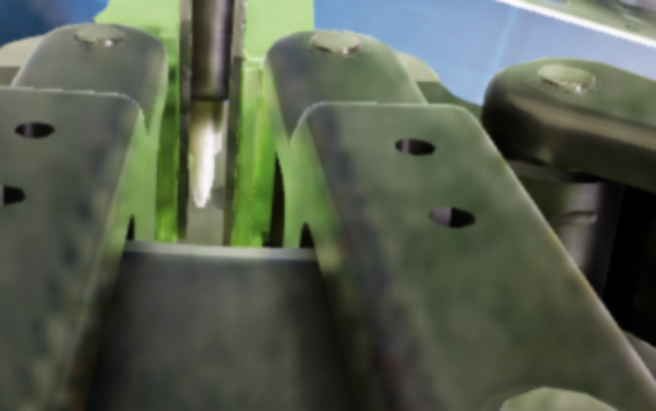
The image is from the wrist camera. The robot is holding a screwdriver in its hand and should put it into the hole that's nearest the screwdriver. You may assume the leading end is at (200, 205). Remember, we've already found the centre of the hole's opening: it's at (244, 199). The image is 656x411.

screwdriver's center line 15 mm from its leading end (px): (206, 88)
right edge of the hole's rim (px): (281, 201)
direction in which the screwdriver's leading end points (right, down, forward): [-0.04, 0.97, 0.22]
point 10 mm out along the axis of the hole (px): (249, 126)
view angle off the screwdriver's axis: 72°
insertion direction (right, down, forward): [-0.04, 0.94, 0.34]
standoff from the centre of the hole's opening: 1.1 mm
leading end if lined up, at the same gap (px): (245, 191)
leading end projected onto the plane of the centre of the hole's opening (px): (200, 213)
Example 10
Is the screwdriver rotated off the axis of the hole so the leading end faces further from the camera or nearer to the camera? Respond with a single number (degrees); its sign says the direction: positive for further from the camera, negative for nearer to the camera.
-7
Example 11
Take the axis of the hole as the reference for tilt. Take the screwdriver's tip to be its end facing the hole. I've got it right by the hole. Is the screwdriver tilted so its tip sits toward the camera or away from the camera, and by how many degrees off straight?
Tip toward the camera, 7°
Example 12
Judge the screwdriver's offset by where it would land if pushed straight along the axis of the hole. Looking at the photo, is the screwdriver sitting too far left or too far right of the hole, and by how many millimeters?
Too far left, 5.5 mm
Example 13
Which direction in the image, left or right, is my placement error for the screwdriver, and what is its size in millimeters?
Left, 5.5 mm
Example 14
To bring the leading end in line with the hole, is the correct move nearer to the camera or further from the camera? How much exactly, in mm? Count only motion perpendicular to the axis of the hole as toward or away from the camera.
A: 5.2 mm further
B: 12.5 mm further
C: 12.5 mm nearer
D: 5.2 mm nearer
A
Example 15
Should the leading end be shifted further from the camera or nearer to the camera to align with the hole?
further
